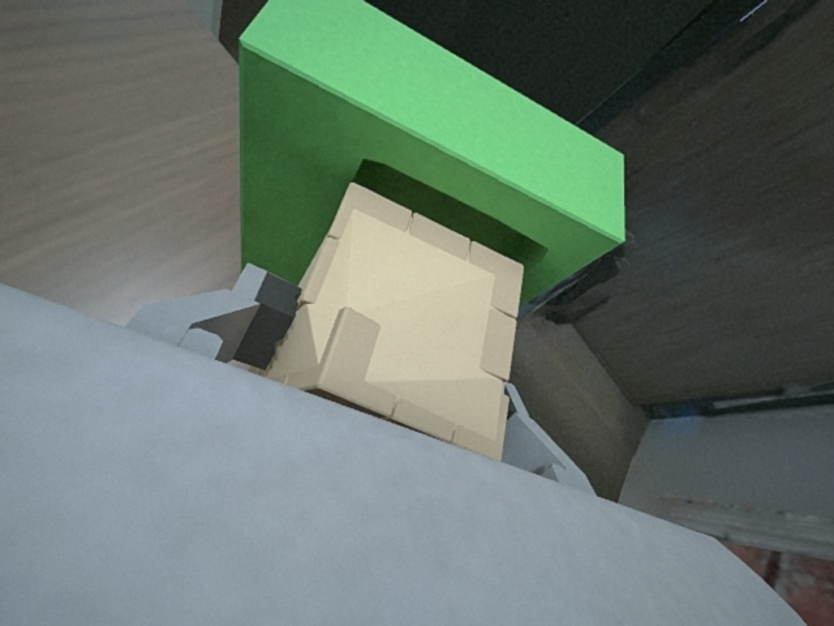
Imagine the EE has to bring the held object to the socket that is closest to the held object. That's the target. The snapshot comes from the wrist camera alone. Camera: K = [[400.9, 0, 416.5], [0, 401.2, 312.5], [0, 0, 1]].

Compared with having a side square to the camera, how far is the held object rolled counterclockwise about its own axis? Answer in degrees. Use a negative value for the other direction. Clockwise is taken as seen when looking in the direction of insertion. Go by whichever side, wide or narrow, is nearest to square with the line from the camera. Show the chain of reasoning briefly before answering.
Across its leading end, its midline runs from (329, 233) to (477, 299)
Square to the camera, that would run from (327, 244) to (484, 291)
So it's rolled about 13° clockwise
Answer: -13

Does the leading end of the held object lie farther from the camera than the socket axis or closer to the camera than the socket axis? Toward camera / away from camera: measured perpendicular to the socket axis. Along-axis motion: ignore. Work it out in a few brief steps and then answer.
Leading end at (407, 268), socket at (421, 257)
Gap along the axis ≈ 2.8 mm
Pushed straight in, it lands at (409, 261)
Its miss has a component of 7.7 px farther from the camera
Scale that way ≈ 1.72 px/mm
Offset = 7.7 / 1.72 = 4.5 mm
Answer: Farther

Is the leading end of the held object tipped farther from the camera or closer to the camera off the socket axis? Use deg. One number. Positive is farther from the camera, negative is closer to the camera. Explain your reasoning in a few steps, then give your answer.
If it were straight, the held object would be seen about 57° from end-on
It's seen about 58° from end-on
Its rear end leans 58 - 57 = 1° farther from the camera, so its leading end points closer to the camera
Answer: -1
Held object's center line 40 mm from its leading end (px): (374, 381)
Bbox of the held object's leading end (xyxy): [314, 179, 525, 324]
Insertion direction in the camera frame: [0.23, -0.86, 0.46]
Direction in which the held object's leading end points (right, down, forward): [0.23, -0.86, 0.45]
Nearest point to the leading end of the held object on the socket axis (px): (419, 264)
